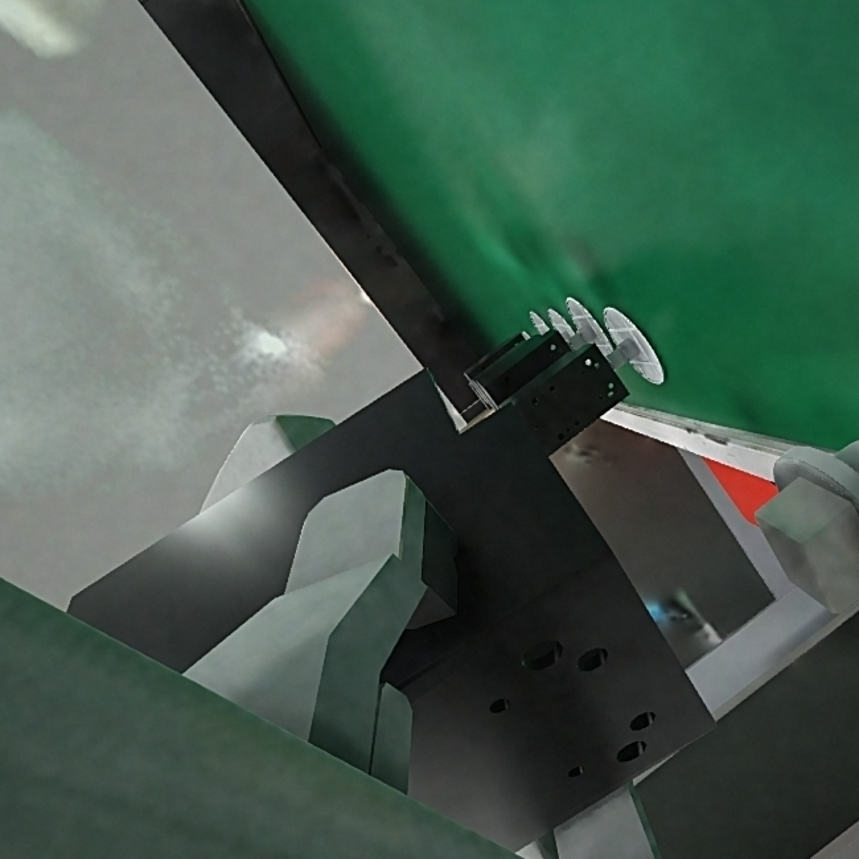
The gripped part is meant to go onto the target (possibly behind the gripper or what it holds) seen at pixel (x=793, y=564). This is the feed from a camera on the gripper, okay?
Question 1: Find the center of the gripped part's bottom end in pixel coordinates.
(618, 569)
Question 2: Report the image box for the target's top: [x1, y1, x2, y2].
[748, 510, 838, 620]
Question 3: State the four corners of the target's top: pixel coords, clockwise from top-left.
(748, 510), (801, 546), (838, 620), (786, 579)
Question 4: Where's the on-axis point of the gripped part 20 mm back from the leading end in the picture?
(529, 626)
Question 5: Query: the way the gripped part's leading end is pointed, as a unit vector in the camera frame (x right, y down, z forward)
[0.84, -0.54, -0.02]
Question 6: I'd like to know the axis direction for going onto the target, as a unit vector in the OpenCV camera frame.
[0.79, -0.61, 0.01]
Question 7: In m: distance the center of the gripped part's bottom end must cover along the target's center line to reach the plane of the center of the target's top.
0.0234 m
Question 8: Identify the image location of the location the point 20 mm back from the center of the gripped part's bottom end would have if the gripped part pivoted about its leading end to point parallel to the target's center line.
(534, 634)
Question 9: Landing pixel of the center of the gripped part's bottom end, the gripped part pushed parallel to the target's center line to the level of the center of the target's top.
(716, 494)
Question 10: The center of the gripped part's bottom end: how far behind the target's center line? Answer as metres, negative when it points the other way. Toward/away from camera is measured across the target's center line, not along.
0.0082
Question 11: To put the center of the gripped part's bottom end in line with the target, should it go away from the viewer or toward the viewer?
Toward
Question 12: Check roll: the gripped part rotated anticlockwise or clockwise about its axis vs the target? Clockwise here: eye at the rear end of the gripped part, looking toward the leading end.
Clockwise
